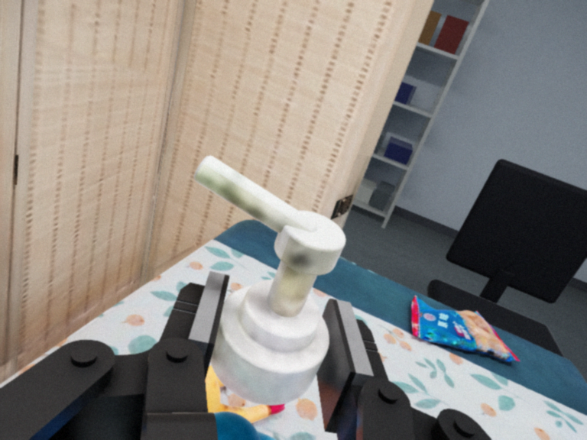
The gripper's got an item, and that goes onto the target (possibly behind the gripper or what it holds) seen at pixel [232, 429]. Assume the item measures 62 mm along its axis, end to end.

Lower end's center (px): (262, 356)
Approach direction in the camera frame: [-0.31, 0.87, 0.38]
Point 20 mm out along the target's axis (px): (247, 388)
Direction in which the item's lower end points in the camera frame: [-0.31, 0.82, 0.49]
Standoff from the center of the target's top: 31 mm
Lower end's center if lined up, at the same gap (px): (257, 363)
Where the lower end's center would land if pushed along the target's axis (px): (237, 421)
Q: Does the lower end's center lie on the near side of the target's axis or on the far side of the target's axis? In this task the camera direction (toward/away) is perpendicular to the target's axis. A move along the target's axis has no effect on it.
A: Far side
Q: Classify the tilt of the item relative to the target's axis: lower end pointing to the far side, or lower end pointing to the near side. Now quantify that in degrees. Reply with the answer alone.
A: 7° to the far side
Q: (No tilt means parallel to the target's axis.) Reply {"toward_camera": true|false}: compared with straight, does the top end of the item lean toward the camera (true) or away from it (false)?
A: {"toward_camera": true}
